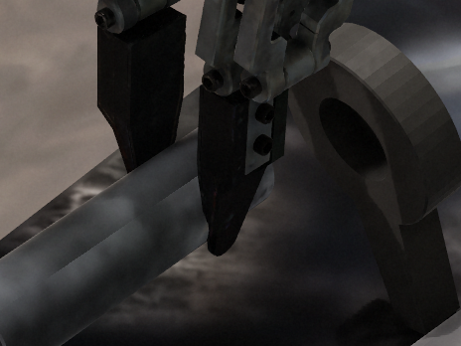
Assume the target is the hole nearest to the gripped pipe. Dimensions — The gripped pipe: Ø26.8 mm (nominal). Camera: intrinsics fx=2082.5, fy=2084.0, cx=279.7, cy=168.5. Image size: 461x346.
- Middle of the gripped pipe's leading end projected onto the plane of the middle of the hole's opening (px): (316, 101)
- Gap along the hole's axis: 29.4 mm
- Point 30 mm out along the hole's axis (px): (273, 199)

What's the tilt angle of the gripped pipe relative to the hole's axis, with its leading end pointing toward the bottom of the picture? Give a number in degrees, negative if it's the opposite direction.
1.3

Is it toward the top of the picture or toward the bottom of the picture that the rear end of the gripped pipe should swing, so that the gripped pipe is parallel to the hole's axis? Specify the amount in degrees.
Down, 1.3 deg

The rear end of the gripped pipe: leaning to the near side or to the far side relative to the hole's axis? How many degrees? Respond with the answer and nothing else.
Near side, 14.1 deg

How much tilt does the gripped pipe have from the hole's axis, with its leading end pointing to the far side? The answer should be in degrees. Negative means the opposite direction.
14.1
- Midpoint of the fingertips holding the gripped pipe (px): (185, 231)
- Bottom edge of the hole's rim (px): (382, 179)
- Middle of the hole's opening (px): (353, 139)
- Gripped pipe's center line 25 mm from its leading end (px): (176, 201)
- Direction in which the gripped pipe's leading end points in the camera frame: [0.66, -0.46, 0.60]
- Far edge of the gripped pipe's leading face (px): (216, 175)

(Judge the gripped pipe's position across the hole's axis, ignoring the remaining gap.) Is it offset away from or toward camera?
Away

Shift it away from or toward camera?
Toward
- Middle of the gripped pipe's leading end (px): (238, 158)
